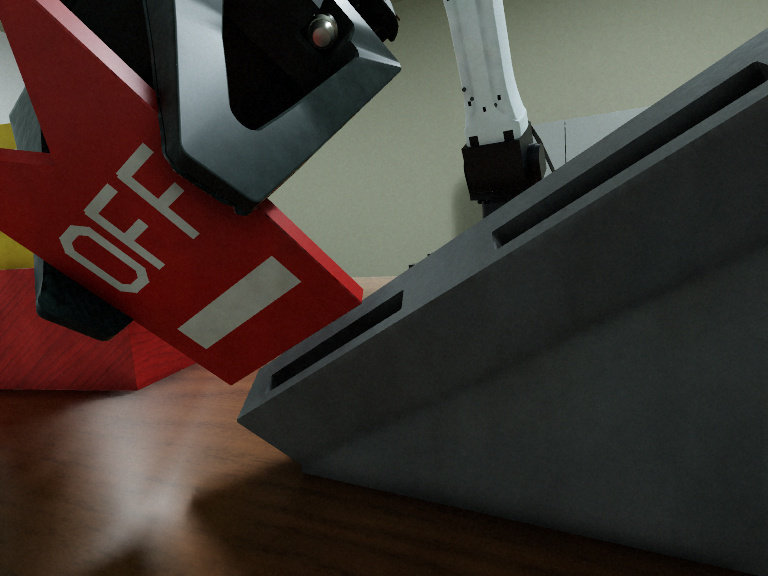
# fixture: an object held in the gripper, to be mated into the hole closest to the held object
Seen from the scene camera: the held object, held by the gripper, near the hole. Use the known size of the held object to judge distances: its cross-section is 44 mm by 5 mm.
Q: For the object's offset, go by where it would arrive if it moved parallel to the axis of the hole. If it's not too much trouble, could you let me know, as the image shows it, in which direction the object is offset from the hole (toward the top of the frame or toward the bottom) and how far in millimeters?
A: Toward the bottom of the frame, 4.3 mm
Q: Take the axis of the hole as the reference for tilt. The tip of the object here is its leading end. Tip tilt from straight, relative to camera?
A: 3.9° away from the camera.
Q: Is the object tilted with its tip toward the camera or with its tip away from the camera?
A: It's tilted 3.9° with its tip away from the camera.
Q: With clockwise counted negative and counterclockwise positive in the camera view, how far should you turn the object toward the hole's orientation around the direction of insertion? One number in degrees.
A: -1.7°
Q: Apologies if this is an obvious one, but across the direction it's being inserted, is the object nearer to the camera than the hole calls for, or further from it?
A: further
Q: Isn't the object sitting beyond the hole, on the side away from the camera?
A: Yes
